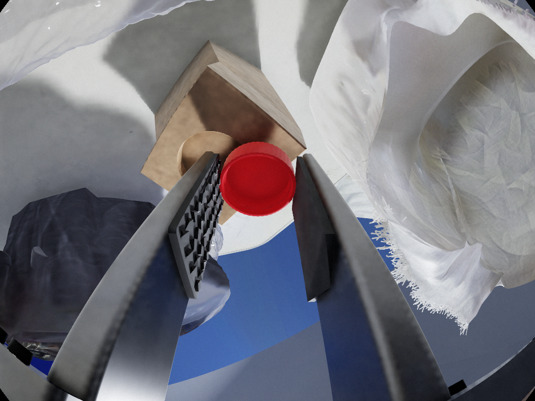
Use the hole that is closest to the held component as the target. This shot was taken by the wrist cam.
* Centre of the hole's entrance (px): (212, 166)
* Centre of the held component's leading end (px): (258, 172)
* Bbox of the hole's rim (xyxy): [176, 130, 250, 196]
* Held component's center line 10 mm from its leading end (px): (257, 185)
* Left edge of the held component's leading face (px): (224, 163)
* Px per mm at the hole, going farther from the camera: 1.8
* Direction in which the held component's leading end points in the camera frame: [0.00, -0.61, 0.79]
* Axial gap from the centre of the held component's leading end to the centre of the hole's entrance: 7 mm
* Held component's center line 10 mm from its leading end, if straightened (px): (257, 186)
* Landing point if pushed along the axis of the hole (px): (259, 165)
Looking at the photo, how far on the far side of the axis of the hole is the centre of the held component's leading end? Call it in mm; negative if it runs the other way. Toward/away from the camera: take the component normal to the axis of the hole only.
-7
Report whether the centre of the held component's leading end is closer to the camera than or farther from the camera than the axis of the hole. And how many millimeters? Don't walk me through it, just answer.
7 mm closer
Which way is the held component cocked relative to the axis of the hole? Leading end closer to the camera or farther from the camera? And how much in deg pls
1° farther
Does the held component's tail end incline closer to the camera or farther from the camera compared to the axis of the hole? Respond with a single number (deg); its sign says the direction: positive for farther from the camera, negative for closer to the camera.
-1
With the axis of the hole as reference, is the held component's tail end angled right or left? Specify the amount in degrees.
1° right
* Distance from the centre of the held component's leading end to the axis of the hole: 22 mm
